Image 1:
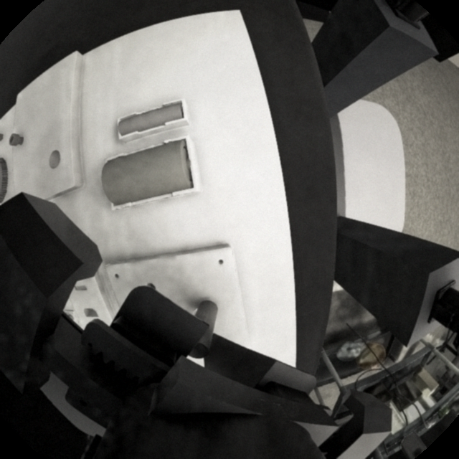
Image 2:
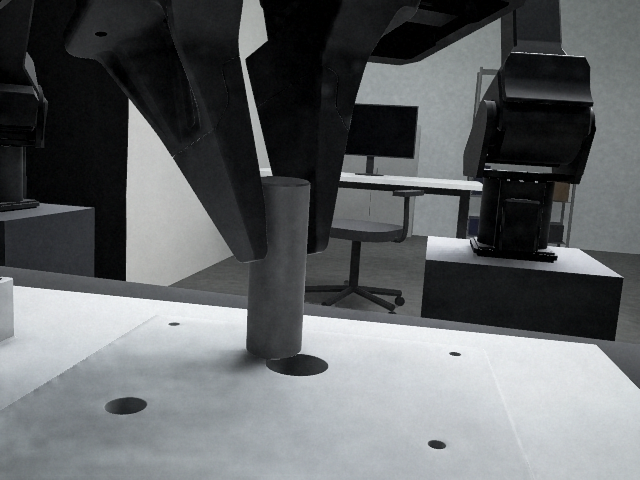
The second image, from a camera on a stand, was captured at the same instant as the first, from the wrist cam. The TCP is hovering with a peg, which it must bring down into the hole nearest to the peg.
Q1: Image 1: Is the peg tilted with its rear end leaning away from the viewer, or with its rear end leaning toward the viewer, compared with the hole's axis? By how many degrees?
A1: Away, 2.3 degrees
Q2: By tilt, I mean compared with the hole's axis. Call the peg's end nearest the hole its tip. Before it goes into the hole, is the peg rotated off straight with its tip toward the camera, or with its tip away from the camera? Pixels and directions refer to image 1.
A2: It's rotated with its tip toward the camera.
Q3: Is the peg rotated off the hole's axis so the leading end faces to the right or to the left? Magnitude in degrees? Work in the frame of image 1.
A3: Right, 4.6 degrees
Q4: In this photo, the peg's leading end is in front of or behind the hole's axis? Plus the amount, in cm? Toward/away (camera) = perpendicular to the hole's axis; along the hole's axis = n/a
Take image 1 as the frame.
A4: In front, 1.00 cm
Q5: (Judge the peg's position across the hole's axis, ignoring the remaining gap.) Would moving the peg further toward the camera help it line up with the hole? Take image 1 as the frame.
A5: No
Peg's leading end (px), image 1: (208, 308)
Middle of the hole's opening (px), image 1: (202, 316)
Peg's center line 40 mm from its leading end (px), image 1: (198, 341)
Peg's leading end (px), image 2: (273, 348)
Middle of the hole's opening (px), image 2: (297, 363)
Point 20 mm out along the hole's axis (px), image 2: (301, 293)
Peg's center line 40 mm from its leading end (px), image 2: (279, 213)
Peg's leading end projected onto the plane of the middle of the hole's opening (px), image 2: (273, 353)
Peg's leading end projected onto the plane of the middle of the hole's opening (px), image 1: (208, 307)
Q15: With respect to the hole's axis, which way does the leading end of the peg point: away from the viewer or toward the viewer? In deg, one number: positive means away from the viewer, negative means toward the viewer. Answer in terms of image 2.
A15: 5.1
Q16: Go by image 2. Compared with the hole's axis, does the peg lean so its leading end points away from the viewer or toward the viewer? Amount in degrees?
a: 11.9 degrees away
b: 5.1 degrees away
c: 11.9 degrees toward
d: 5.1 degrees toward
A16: b
